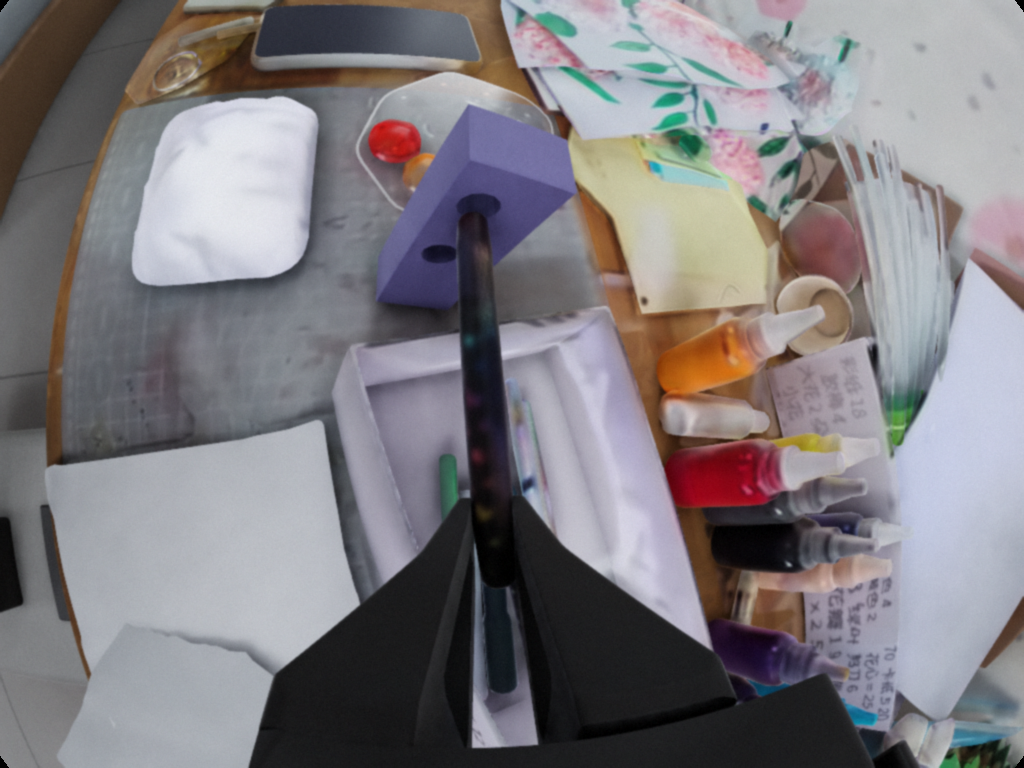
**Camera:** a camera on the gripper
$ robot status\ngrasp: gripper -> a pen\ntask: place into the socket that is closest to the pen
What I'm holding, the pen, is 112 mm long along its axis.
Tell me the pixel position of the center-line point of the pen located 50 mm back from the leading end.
(481, 365)

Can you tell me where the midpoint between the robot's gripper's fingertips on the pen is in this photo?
(492, 513)

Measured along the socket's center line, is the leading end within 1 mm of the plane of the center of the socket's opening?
Yes

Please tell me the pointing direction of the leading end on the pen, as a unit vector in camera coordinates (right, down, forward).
[-0.09, -0.97, 0.22]

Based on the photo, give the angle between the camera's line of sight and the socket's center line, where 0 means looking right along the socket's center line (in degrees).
54 degrees

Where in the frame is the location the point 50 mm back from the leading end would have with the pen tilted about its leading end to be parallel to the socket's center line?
(478, 365)

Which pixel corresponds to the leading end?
(472, 216)

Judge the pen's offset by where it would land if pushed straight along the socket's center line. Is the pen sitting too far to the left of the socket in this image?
Yes

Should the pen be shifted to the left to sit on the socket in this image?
No

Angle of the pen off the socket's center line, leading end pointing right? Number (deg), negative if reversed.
-1

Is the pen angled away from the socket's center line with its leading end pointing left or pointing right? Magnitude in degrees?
Left, 1 degree

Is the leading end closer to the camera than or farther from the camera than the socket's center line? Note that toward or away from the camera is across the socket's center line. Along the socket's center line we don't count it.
Farther

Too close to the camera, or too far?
Too far.

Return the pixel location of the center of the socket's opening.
(478, 206)

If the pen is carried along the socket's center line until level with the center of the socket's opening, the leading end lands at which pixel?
(472, 214)

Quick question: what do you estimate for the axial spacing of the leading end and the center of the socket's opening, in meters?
0.0005 m

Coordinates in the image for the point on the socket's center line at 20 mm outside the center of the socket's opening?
(480, 261)
